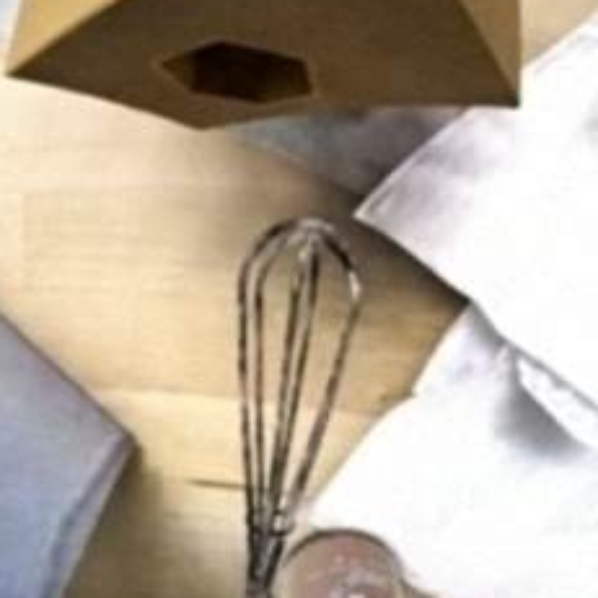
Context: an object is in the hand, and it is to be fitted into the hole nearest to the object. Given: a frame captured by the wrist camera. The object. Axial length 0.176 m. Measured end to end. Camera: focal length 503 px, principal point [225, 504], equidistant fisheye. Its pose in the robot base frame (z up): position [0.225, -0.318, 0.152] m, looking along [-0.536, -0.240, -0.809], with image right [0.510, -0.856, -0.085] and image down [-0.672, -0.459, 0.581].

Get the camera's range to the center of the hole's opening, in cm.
8.0 cm
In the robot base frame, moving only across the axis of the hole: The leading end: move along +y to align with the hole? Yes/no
Yes
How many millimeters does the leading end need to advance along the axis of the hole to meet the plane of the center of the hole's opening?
21.2 mm
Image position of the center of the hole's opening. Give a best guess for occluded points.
[240, 76]
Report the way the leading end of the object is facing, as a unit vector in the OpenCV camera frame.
[0.10, -0.87, -0.49]
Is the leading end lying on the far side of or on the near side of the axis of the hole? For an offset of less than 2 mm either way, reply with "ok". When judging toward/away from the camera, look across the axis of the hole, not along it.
ok
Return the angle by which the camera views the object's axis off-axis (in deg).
86
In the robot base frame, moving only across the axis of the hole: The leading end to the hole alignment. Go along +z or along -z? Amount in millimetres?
0.2 mm -z
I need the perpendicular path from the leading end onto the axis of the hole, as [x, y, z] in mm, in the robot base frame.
[-5.3, 11.2, -0.2]
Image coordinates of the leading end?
[312, 218]
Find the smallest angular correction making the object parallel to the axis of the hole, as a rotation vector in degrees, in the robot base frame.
[-3, 5, -1]
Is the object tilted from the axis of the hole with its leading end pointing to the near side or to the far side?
Near side
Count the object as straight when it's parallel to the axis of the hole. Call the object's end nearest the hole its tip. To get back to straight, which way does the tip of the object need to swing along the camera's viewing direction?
Away from the camera
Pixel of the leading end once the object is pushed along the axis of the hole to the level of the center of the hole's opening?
[327, 86]
